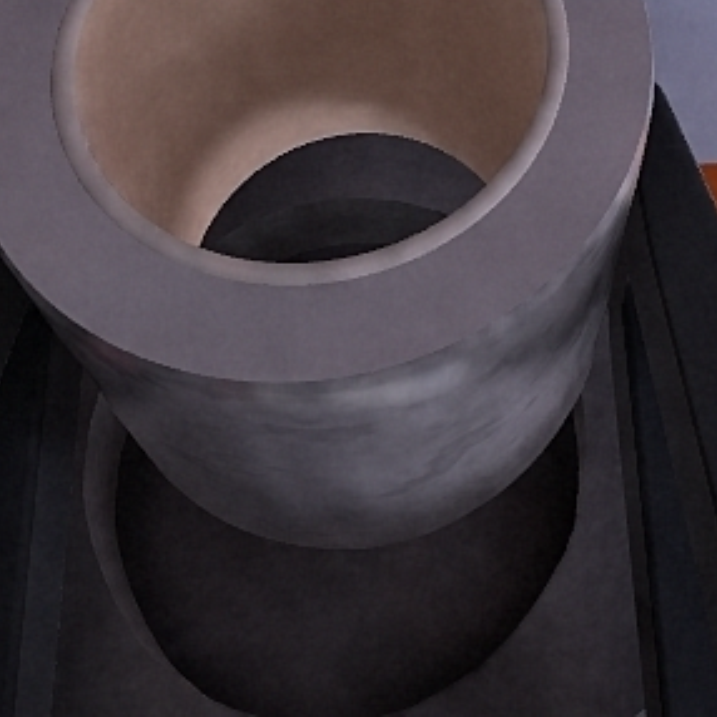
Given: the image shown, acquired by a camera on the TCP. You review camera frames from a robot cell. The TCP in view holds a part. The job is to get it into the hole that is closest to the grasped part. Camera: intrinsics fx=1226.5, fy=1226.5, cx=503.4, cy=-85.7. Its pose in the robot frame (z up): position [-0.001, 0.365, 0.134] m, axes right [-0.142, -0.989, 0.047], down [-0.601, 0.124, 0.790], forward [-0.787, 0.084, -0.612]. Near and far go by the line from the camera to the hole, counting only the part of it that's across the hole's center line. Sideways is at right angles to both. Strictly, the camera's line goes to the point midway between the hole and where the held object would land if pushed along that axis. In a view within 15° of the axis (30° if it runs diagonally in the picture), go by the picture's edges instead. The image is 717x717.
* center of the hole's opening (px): (338, 428)
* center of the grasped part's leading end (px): (358, 283)
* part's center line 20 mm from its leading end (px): (341, 189)
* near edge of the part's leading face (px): (434, 535)
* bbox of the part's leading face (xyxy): [108, 75, 600, 550]
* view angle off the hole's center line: 16°
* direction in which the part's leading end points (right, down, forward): [-0.02, 0.62, 0.78]
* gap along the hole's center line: 0.021 m
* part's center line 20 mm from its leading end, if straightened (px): (336, 191)
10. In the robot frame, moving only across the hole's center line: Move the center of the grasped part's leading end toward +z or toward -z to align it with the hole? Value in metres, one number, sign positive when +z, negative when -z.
+0.007
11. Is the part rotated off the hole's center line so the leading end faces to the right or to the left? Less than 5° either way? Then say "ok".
ok
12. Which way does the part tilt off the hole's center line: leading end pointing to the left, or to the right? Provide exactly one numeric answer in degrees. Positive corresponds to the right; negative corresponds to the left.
-1
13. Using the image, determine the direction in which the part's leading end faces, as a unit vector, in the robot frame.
[-0.99, 0.17, 0.01]
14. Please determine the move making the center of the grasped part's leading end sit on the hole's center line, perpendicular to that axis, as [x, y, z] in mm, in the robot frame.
[0.5, 3.6, 7.2]
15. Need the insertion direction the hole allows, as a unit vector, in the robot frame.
[-0.99, 0.15, 0.00]
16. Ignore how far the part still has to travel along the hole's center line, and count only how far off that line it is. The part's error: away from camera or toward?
Away from the camera.
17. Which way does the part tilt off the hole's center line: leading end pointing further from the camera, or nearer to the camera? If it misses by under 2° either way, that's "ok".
ok
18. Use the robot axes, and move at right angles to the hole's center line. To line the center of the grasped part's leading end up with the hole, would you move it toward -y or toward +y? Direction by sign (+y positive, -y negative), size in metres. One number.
+0.004
